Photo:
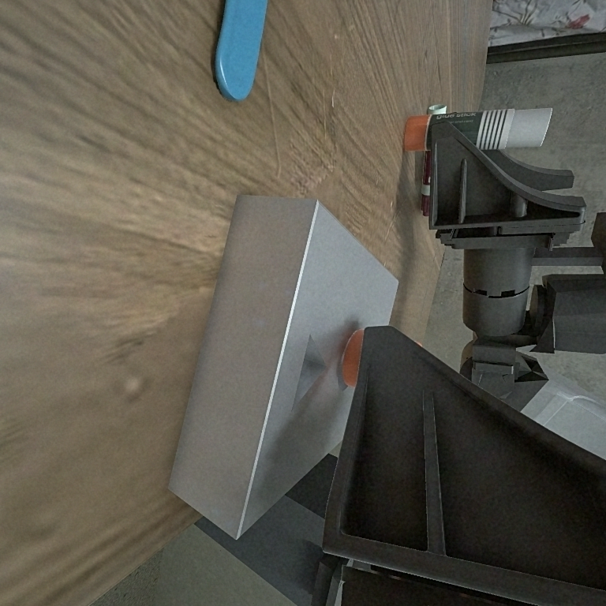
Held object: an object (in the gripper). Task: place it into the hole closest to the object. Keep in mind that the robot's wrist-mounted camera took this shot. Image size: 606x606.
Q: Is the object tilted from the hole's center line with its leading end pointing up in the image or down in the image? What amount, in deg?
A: down, 1°
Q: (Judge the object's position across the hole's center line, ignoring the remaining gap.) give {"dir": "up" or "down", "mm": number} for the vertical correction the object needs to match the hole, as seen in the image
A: {"dir": "down", "mm": 2}
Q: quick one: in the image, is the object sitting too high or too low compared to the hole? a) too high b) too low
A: a
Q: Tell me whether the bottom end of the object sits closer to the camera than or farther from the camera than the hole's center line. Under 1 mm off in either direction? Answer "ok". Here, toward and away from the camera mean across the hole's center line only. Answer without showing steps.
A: closer
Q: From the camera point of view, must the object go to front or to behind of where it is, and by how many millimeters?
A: To behind, 9 mm
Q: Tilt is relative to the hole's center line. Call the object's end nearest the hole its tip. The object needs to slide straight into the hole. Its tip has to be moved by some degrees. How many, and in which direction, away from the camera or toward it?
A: 8 degrees, toward the camera.
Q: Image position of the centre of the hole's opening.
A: (350, 360)
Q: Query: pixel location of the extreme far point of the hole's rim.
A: (358, 362)
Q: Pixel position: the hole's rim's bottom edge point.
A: (342, 391)
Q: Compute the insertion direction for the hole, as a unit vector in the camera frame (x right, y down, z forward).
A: [-0.86, -0.21, 0.46]
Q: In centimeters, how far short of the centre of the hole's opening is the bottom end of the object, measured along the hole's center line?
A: 0.5 cm
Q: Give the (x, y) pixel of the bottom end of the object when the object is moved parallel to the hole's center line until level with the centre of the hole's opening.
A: (347, 354)
